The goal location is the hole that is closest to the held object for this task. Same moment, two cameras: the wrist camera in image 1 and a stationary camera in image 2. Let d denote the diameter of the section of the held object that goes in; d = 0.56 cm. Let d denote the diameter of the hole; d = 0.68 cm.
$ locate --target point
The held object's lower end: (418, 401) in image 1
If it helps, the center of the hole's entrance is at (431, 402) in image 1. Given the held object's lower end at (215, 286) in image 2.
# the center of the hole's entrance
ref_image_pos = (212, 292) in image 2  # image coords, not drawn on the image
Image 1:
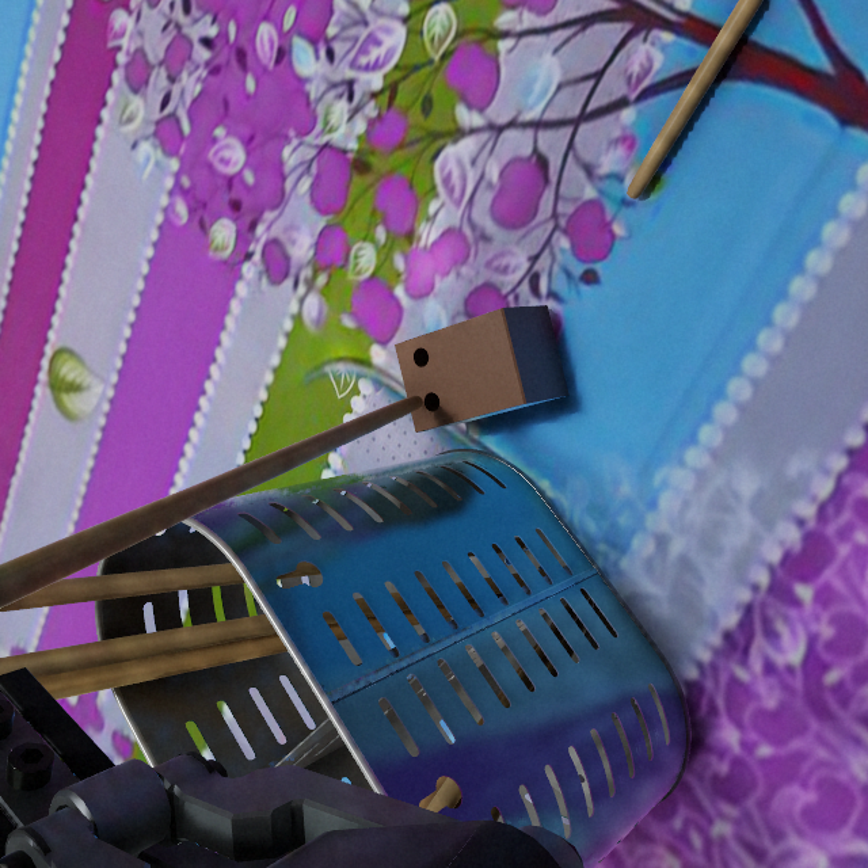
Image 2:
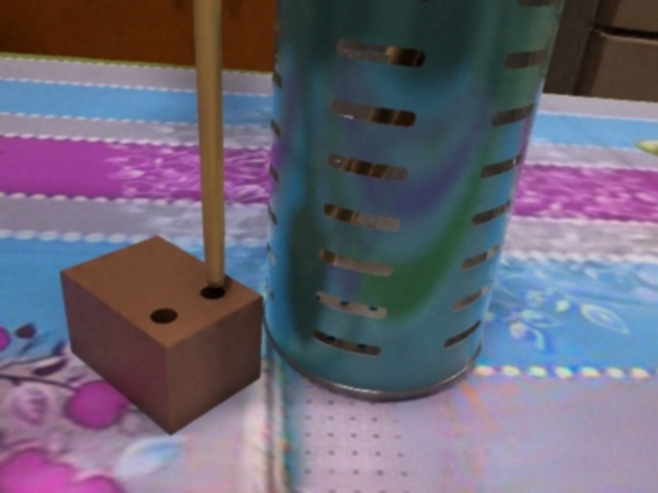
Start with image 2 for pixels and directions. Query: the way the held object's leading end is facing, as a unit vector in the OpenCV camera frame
[-0.02, 0.96, 0.27]

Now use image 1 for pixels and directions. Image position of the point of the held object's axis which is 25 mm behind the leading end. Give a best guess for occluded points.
(386, 415)

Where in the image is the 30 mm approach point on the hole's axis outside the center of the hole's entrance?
(376, 411)

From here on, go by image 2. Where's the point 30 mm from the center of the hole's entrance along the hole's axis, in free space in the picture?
(212, 191)

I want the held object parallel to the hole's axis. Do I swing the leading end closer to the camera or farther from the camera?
Farther

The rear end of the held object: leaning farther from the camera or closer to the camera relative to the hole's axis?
Farther

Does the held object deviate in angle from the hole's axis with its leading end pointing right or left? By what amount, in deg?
1.2° right

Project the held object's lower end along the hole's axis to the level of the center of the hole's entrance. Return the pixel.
(215, 298)

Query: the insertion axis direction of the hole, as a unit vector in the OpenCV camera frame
[-0.08, 0.87, 0.48]

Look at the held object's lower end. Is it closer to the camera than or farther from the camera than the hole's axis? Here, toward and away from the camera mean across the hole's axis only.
Closer

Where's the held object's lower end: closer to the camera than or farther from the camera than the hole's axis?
Closer

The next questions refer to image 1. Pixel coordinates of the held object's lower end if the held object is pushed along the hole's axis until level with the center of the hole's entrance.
(425, 399)

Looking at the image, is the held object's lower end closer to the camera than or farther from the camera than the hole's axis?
Farther

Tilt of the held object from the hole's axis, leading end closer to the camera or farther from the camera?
Farther
